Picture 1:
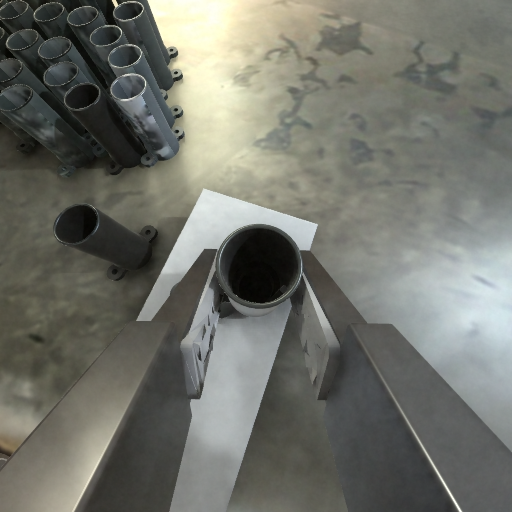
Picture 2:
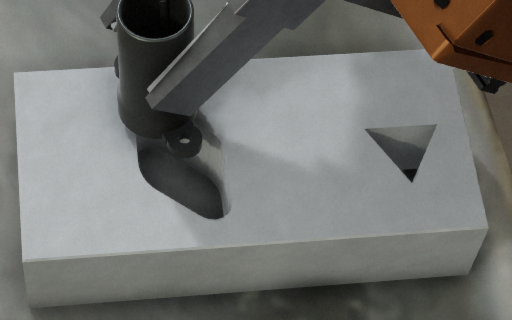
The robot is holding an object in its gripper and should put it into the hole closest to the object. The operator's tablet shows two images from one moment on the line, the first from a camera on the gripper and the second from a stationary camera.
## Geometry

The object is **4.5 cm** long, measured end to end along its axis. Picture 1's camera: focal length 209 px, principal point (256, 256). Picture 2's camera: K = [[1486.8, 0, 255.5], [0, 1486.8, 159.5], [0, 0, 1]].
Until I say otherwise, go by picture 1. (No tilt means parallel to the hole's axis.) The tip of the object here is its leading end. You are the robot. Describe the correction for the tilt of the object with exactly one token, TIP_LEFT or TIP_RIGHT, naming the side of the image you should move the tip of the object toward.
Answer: TIP_RIGHT

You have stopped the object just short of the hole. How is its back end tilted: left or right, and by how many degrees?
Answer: Right, 4°

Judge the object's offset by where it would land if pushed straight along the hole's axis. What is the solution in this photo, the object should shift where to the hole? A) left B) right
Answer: A

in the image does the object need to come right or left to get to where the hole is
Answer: left
